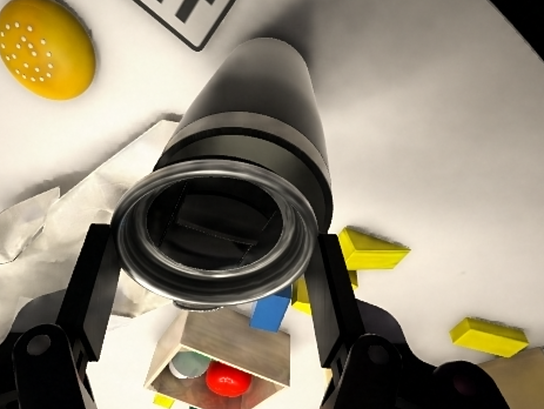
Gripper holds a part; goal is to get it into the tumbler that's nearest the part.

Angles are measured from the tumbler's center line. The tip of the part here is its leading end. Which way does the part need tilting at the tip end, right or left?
Right

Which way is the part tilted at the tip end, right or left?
Left

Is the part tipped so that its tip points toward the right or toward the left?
Its tip points toward the left.

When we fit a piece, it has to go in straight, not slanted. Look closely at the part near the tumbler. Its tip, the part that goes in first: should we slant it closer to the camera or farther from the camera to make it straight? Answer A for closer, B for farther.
B

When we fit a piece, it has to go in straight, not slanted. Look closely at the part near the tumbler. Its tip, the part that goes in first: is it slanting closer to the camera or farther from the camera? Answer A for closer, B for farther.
A

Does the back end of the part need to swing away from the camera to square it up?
No

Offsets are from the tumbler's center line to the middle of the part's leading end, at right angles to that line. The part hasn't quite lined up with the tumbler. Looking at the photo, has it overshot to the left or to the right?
It has overshot to the left.

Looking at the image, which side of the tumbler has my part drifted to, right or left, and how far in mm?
Left, 7.0 mm

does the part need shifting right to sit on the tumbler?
yes
